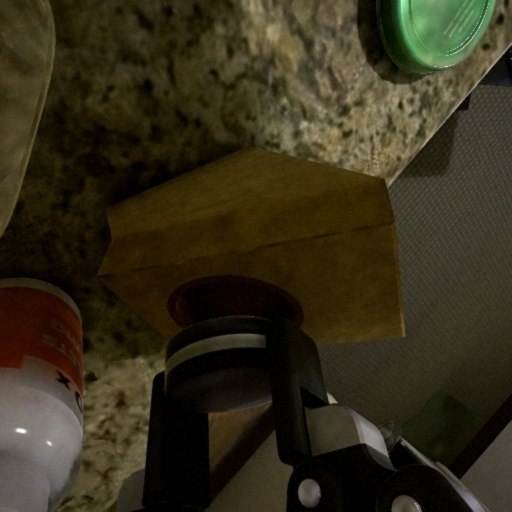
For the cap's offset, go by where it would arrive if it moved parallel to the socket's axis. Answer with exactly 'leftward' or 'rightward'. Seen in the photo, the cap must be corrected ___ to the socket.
rightward
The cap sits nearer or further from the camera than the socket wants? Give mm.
Nearer, 1.9 mm.
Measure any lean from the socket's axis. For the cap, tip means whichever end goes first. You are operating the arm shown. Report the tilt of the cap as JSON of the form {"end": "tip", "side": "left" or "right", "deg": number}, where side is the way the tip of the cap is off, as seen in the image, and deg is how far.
{"end": "tip", "side": "left", "deg": 12}
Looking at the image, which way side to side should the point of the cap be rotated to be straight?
Right
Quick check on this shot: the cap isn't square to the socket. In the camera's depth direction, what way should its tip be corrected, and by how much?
Toward the camera, 2°
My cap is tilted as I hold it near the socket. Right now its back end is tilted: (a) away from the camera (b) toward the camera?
b
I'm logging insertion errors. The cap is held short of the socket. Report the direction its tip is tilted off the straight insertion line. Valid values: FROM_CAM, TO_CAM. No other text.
FROM_CAM
